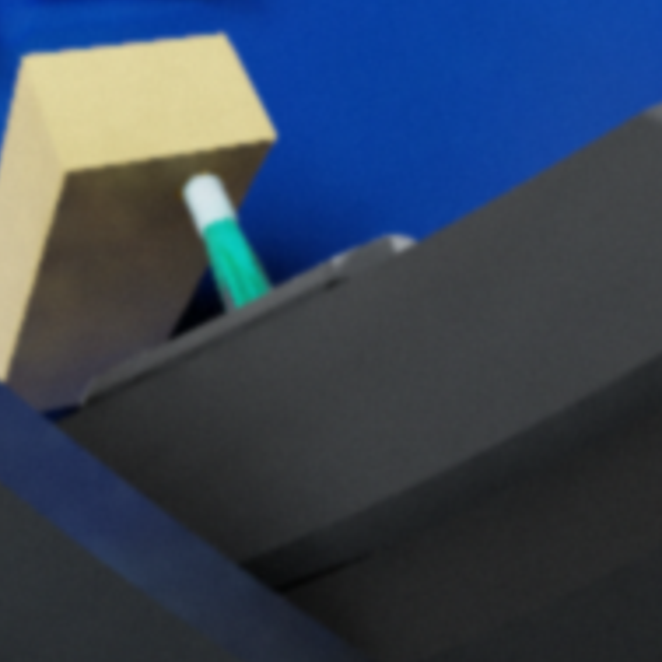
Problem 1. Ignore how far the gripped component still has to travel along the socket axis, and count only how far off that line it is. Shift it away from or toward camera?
Away
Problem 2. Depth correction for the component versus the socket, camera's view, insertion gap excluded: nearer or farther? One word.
farther
